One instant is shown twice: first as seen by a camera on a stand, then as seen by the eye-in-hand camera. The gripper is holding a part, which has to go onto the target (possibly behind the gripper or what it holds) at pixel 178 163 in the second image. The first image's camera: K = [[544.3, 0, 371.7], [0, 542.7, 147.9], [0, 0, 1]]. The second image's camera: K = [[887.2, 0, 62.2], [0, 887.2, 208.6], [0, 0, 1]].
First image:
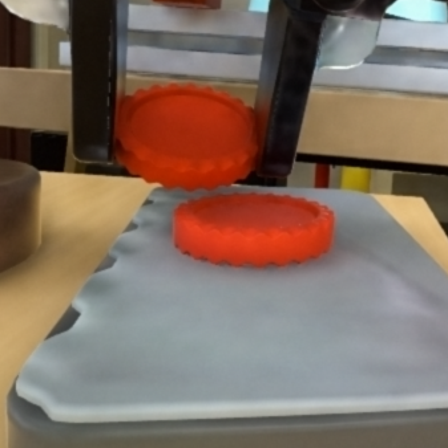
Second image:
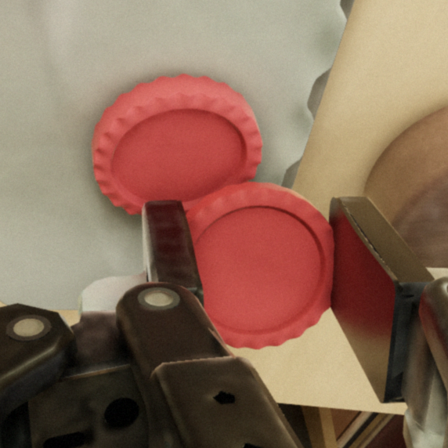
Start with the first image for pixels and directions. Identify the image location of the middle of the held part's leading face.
(189, 144)
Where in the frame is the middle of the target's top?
(257, 209)
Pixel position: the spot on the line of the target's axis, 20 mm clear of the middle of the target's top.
(262, 112)
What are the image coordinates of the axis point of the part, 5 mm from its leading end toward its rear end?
(191, 126)
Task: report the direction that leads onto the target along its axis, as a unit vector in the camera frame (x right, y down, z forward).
[-0.08, 0.99, 0.13]
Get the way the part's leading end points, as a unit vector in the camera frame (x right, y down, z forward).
[-0.28, 0.78, 0.55]
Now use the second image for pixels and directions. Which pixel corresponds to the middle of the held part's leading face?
(250, 260)
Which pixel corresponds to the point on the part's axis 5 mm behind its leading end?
(254, 269)
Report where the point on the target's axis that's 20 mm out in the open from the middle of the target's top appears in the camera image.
(194, 240)
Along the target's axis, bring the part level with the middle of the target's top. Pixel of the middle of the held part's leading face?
(239, 222)
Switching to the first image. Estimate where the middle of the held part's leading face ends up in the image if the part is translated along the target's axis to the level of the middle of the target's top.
(187, 190)
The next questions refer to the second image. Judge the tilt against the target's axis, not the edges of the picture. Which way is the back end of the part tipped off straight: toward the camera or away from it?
The back end is tipped toward the camera.
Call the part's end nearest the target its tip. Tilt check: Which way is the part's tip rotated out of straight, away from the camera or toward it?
The tip is rotated 29° away from the camera.
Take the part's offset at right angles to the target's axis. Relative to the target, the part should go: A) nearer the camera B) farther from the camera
A
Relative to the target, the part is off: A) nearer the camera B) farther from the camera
B
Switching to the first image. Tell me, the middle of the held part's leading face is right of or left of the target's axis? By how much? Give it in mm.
left, 15 mm
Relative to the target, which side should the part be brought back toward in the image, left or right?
Right
